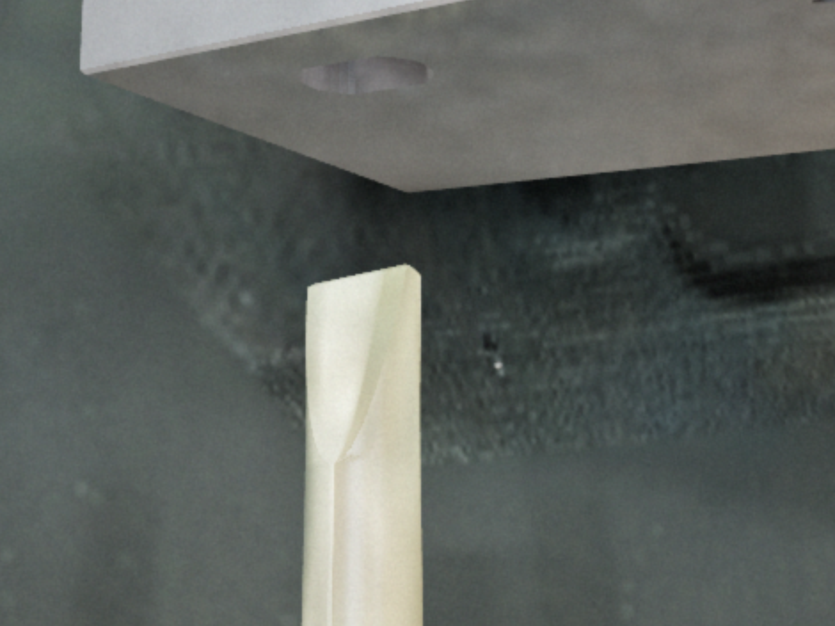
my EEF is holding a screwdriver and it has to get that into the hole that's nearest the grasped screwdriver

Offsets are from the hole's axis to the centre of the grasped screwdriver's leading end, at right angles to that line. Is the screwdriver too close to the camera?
Yes.
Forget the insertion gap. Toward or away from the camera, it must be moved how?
Away from the camera
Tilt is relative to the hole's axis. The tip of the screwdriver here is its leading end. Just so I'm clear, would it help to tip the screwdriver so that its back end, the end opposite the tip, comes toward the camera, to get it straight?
No
